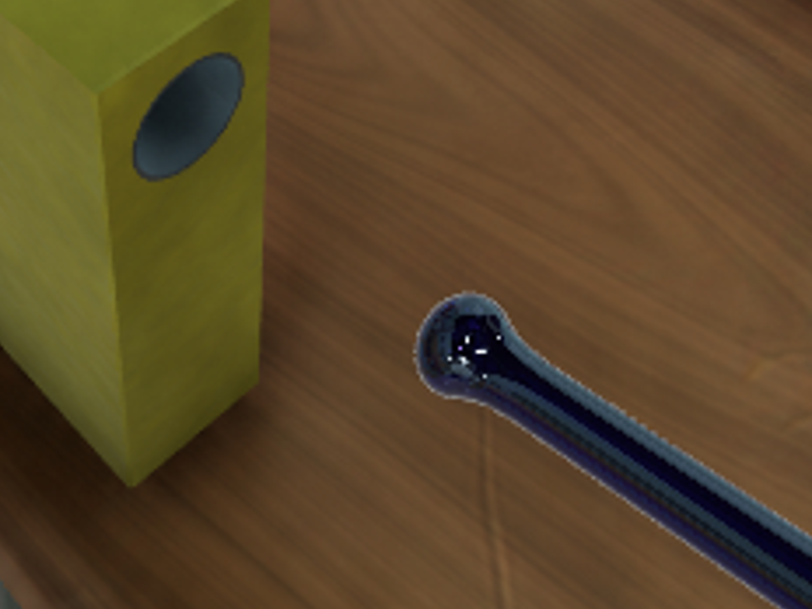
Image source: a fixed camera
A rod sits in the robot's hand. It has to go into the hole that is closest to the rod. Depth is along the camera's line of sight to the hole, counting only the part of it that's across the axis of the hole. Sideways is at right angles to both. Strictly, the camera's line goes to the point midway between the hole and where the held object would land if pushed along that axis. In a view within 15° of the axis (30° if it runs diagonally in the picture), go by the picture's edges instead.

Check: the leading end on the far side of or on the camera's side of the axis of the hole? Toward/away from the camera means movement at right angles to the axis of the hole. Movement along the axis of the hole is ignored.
Far side
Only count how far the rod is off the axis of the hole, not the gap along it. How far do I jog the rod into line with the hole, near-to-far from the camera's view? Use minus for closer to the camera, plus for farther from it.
-9 mm
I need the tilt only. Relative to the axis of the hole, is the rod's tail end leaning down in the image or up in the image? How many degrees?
5° up
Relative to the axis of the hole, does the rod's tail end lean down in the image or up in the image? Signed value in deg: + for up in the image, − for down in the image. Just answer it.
5
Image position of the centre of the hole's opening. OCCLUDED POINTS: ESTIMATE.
(189, 117)
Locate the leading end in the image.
(427, 321)
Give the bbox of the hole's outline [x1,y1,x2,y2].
[136, 57, 239, 176]
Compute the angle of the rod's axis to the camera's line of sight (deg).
73
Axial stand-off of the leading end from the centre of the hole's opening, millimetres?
28 mm
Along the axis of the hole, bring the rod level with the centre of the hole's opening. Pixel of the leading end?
(214, 147)
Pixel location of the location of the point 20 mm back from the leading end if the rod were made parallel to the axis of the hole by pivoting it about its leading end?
(619, 478)
